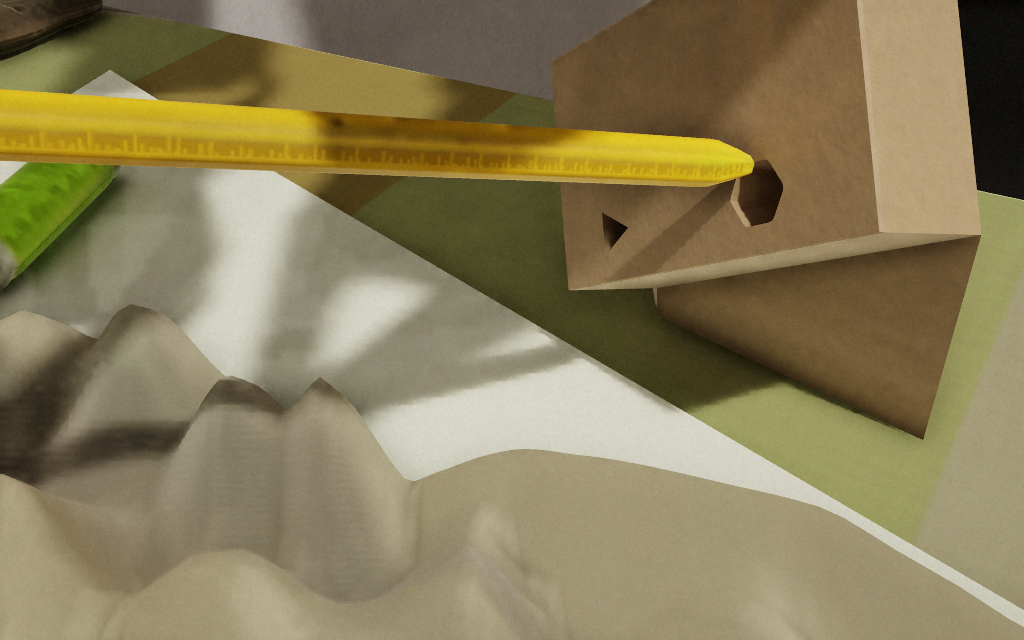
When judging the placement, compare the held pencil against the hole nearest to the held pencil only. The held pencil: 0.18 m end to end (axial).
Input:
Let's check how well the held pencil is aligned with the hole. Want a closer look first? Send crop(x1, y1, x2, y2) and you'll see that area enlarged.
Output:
crop(590, 50, 840, 300)
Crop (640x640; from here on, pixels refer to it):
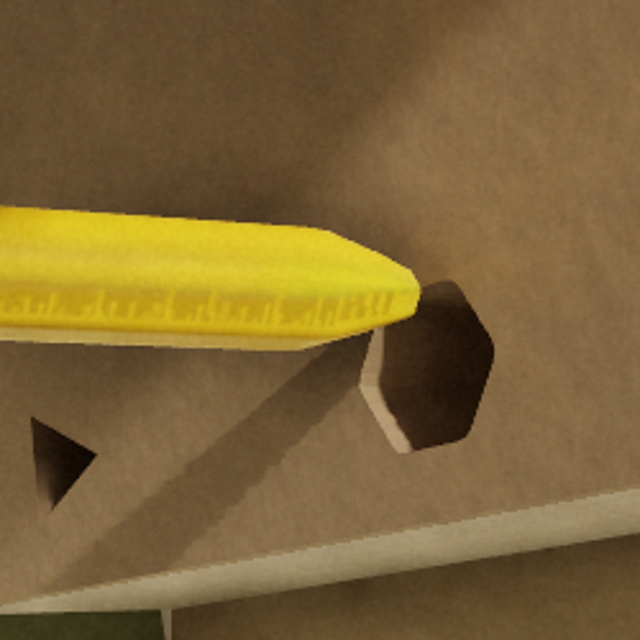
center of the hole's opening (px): x=424, y=367
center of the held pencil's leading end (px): x=406, y=295
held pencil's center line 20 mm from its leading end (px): x=150, y=282
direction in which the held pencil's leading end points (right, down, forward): [0.90, -0.04, 0.44]
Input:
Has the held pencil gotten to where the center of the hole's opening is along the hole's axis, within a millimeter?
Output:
yes
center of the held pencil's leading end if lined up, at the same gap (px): x=415, y=367
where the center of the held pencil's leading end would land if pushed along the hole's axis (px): x=416, y=296
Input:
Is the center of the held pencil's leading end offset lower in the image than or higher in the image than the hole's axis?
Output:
higher
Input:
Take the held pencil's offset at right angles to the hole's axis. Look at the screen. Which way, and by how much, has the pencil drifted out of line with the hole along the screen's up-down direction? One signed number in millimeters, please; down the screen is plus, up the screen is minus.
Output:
-4 mm
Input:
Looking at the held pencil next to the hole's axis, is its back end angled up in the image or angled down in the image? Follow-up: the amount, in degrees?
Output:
down, 1°
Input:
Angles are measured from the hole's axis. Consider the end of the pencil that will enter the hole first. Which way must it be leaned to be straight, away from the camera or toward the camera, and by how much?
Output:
Away from the camera, 6°
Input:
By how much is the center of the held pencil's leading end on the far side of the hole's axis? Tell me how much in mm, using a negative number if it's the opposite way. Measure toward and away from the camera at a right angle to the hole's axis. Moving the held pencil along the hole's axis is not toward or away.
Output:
1
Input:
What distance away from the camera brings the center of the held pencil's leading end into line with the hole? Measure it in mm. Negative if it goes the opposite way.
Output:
-1
